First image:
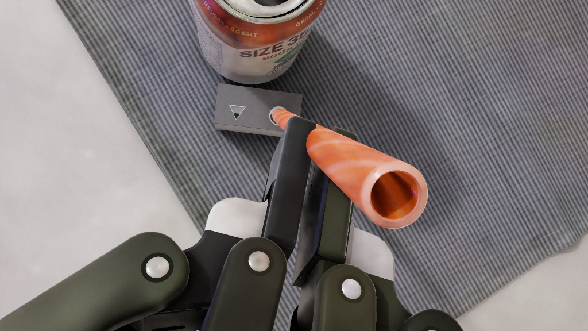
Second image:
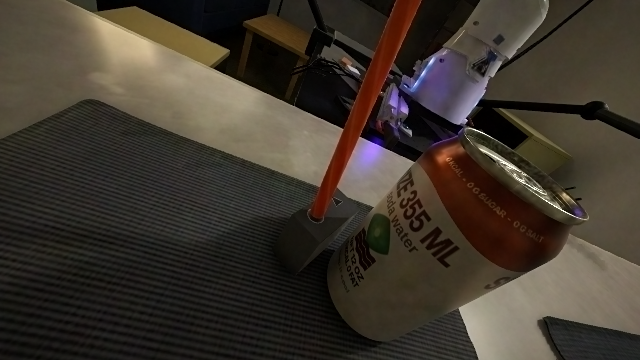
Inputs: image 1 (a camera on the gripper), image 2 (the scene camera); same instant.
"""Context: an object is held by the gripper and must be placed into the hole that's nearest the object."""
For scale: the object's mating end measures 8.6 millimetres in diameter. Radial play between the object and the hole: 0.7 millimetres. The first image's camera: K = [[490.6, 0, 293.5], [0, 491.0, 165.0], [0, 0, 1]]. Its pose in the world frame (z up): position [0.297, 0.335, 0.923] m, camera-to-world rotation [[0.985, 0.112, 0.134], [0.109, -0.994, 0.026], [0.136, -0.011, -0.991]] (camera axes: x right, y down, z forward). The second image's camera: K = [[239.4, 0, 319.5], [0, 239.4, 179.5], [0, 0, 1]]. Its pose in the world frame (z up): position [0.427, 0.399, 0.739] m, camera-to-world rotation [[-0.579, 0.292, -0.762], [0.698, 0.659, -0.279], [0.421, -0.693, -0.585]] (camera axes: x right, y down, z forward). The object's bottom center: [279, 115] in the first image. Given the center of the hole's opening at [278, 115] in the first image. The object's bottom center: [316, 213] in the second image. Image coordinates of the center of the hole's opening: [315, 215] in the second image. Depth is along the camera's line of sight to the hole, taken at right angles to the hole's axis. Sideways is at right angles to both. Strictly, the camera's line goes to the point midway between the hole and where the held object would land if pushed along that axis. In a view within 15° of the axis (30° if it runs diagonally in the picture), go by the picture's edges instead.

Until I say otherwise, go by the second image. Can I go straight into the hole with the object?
No. Tilt the object's top 8° to the right and 4° toward the viewer, pivoting on its bottom. Then guide it straight in.
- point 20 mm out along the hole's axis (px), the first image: [282, 111]
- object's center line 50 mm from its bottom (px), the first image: [286, 120]
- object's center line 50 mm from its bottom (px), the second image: [348, 140]
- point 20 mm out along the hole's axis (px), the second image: [330, 194]
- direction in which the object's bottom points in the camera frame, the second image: [-0.32, 0.80, 0.52]
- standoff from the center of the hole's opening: 2.0 mm
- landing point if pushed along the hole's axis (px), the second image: [315, 215]
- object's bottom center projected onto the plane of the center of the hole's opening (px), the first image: [279, 116]
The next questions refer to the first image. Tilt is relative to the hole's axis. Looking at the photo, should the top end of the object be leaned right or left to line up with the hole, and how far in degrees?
Right, 2°
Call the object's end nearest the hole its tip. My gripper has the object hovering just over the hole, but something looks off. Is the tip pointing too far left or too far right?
Too far right.
